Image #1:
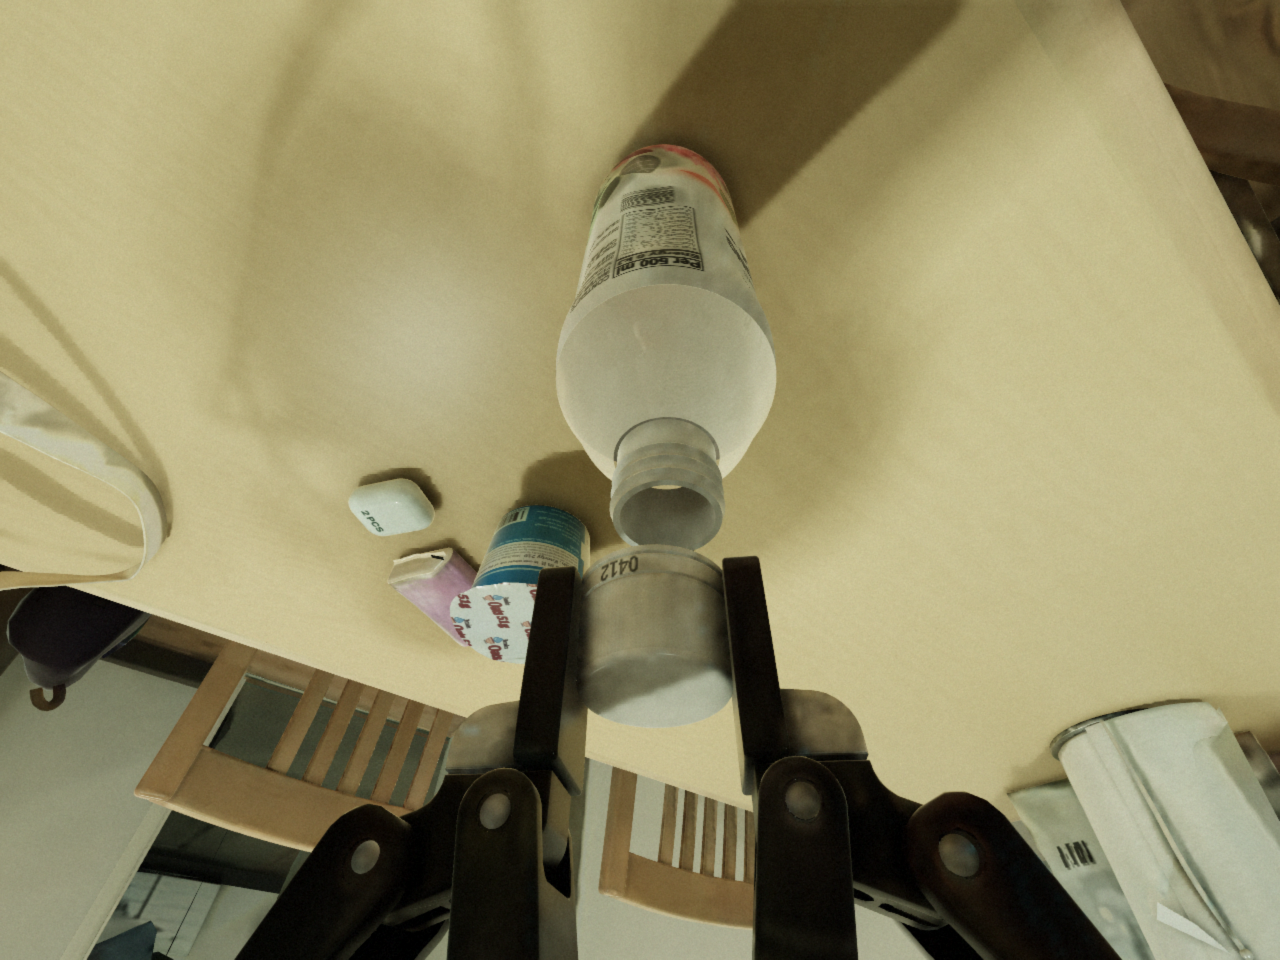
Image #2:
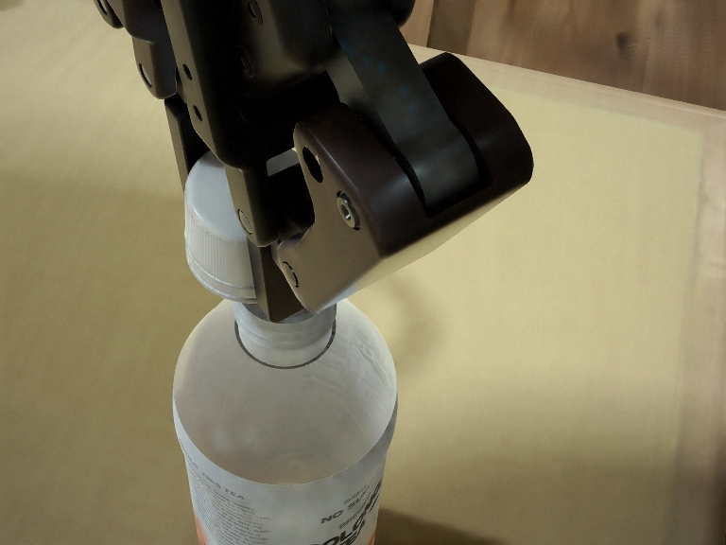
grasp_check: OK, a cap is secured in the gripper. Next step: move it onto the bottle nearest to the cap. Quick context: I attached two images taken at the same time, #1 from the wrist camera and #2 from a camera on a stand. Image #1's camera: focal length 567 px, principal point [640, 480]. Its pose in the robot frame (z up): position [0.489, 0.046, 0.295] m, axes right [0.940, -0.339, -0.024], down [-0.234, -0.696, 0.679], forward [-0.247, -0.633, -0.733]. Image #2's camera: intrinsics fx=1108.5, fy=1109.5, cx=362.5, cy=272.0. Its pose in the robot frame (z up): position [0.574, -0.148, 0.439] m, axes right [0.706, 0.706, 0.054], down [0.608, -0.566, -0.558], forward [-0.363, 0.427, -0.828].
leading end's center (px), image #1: [654, 592]
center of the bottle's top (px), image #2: [285, 281]
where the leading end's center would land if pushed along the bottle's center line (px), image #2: [255, 281]
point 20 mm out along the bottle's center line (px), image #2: [284, 234]
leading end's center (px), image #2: [254, 246]
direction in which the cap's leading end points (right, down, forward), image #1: [0.02, -0.68, 0.73]
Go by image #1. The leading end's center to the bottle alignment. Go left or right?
right
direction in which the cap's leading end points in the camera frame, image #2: [-0.06, 0.55, 0.83]
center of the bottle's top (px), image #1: [667, 519]
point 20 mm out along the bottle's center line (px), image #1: [668, 592]
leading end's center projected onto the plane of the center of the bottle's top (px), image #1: [654, 539]
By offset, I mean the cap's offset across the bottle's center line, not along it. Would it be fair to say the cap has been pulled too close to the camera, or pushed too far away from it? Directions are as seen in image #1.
pushed
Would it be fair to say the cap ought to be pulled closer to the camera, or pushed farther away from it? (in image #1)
pulled
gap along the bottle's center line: 15.2 mm
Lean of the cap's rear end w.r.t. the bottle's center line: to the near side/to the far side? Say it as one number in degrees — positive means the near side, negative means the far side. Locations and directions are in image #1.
0
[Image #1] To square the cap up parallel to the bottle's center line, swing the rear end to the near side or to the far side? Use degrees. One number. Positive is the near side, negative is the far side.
0
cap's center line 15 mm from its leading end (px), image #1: [654, 655]
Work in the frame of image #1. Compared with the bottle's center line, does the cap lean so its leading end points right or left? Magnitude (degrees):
0 deg
